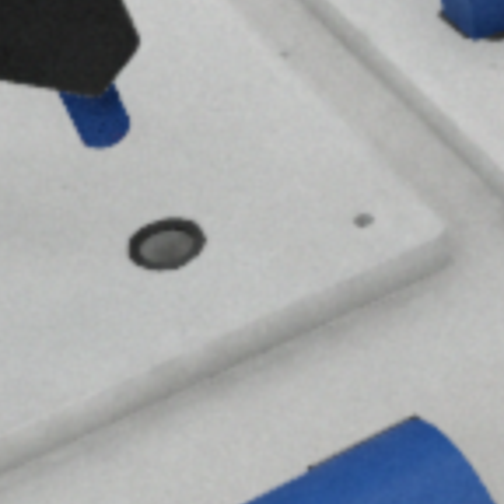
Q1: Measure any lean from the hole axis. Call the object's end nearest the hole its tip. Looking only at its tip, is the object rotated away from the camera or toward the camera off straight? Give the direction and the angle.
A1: Away from the camera, 10°
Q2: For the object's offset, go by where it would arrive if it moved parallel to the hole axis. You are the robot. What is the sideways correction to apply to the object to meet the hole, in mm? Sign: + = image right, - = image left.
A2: +5.0 mm
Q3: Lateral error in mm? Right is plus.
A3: -5.0 mm
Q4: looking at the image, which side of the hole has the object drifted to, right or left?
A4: left
